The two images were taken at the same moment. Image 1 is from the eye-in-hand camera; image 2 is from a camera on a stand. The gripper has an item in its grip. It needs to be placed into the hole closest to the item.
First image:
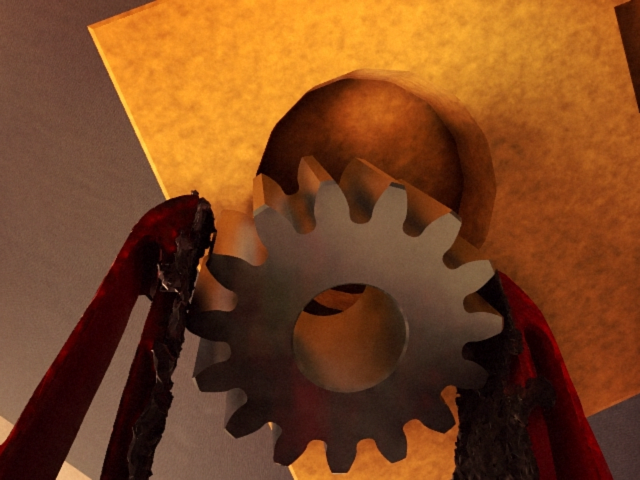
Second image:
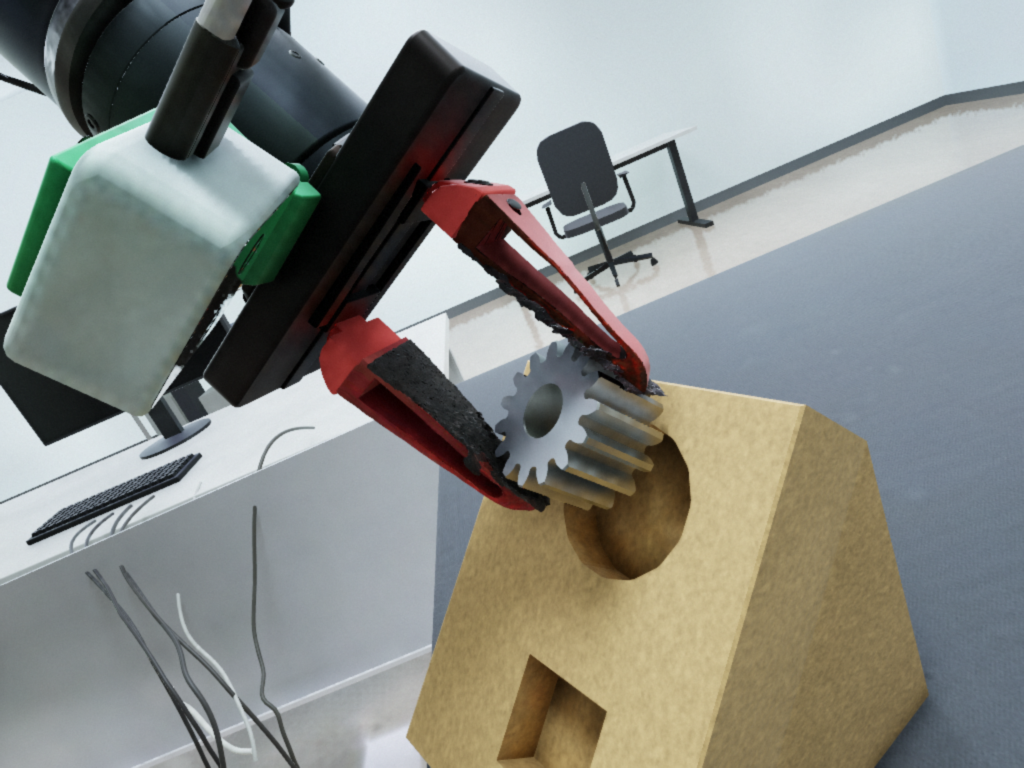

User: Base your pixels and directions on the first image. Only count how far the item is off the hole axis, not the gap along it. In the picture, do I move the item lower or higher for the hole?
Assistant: Move it higher in the picture.
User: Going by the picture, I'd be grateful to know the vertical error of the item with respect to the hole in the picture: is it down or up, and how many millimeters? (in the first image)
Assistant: Down, 13.4 mm
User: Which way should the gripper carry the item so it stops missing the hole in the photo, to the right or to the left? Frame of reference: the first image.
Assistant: It should carry it to the right.
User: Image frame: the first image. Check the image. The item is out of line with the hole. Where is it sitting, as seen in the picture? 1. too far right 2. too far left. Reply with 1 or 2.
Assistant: 2
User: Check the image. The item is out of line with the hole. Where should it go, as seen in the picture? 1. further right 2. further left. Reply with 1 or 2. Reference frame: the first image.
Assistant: 1
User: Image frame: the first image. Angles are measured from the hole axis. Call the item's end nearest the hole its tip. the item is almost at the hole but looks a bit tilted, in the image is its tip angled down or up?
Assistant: its tip is angled up.
